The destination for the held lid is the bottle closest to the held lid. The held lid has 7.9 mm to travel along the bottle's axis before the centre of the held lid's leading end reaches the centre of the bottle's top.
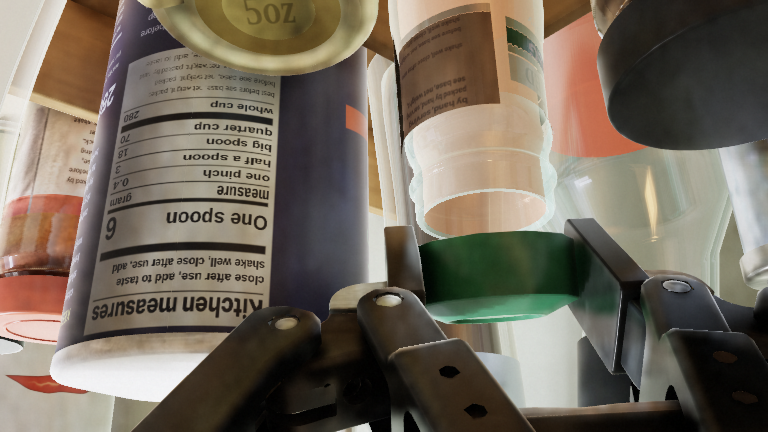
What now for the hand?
Swing the held lid's back end 10 degrees closer to the camera, pivoting on its leading end. Then slide it straight on.

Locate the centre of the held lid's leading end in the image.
(488, 248)

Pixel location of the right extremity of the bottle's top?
(556, 212)

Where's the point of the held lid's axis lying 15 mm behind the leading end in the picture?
(494, 308)

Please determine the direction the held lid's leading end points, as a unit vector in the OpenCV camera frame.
[-0.06, -0.97, 0.23]

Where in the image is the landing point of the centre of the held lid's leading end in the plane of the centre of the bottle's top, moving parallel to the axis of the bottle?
(485, 218)
